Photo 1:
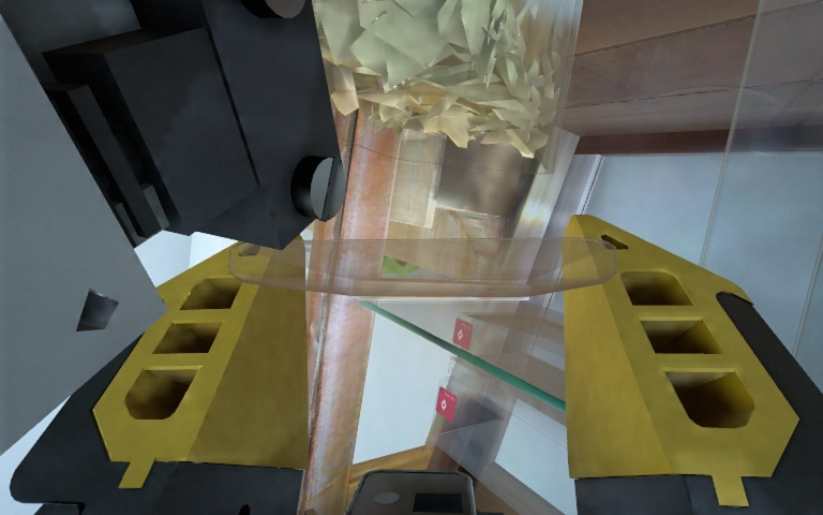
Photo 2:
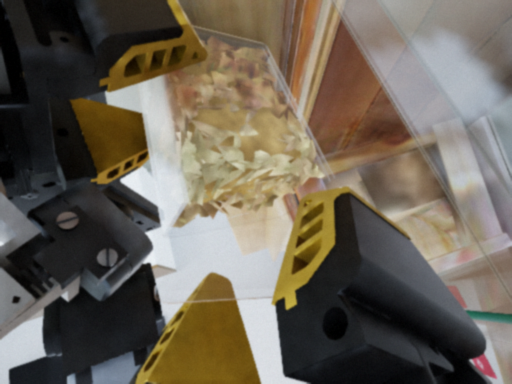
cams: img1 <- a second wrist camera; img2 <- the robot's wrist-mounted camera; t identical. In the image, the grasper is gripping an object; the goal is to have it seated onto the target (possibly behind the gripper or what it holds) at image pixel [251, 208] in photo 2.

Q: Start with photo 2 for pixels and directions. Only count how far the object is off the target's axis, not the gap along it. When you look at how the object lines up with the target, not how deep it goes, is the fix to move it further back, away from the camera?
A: Yes

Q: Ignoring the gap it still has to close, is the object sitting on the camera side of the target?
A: Yes

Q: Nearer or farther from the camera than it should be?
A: nearer

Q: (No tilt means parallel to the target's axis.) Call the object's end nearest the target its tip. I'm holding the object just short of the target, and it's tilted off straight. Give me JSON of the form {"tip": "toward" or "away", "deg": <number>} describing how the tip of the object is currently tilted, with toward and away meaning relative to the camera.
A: {"tip": "away", "deg": 15.4}

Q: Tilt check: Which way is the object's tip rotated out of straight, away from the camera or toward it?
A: The tip is rotated 15.4° away from the camera.

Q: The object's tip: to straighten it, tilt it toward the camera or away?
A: Toward, by 15.4°.

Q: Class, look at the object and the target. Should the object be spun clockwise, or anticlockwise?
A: anticlockwise
